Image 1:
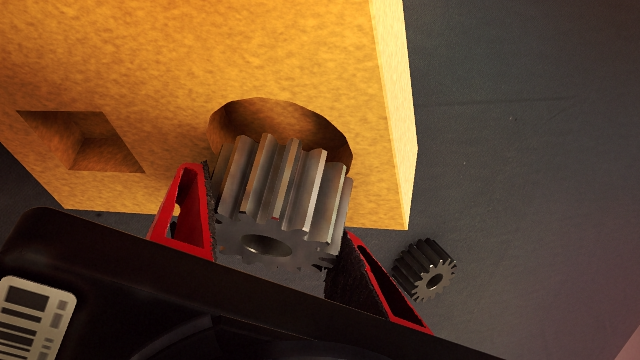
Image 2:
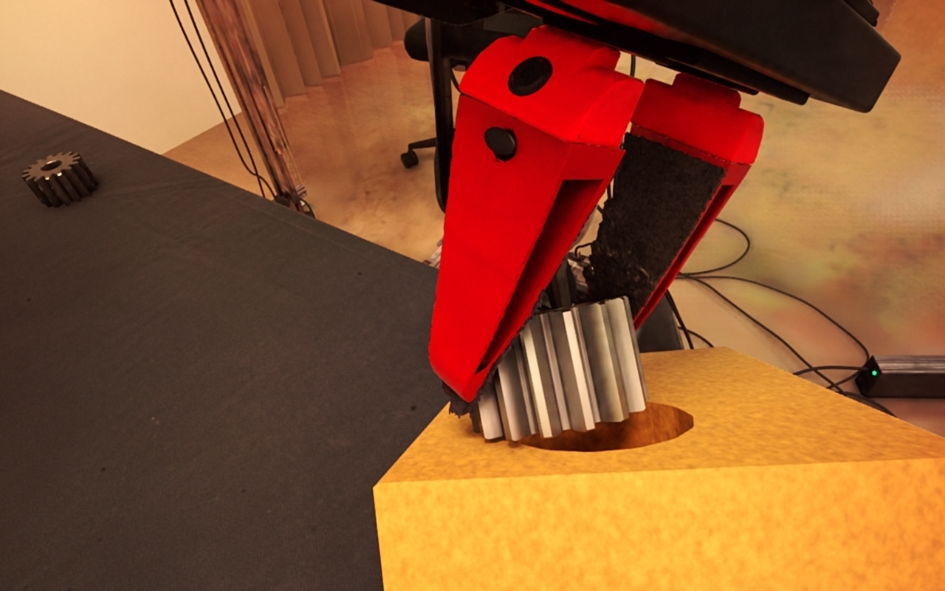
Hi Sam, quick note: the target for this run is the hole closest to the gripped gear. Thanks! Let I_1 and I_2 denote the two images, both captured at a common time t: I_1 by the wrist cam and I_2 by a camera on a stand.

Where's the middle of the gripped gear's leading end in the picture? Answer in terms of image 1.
(285, 171)
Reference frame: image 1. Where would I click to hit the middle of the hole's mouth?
(278, 148)
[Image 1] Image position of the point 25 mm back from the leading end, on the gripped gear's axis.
(265, 245)
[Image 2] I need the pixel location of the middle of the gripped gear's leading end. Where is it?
(559, 414)
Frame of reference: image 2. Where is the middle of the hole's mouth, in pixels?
(594, 421)
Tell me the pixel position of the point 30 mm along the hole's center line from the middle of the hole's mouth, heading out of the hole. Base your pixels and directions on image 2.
(582, 298)
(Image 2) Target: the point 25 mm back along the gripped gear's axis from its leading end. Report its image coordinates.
(539, 313)
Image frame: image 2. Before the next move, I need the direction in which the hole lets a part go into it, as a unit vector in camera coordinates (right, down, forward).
[0.10, 0.99, 0.02]
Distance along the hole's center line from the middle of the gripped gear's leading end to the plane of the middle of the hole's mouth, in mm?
2 mm
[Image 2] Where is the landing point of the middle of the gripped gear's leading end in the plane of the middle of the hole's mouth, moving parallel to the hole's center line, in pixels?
(560, 424)
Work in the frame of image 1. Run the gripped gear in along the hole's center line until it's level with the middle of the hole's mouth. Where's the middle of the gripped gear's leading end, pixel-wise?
(287, 165)
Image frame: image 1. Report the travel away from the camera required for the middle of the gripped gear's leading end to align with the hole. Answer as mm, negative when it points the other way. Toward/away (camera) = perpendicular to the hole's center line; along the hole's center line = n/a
-7
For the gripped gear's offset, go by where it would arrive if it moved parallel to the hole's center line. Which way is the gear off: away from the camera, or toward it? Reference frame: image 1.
away
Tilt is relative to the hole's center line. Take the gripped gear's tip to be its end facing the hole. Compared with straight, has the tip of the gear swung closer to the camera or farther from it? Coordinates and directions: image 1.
closer
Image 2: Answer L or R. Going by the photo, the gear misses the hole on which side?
L
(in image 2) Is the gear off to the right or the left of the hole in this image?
The left
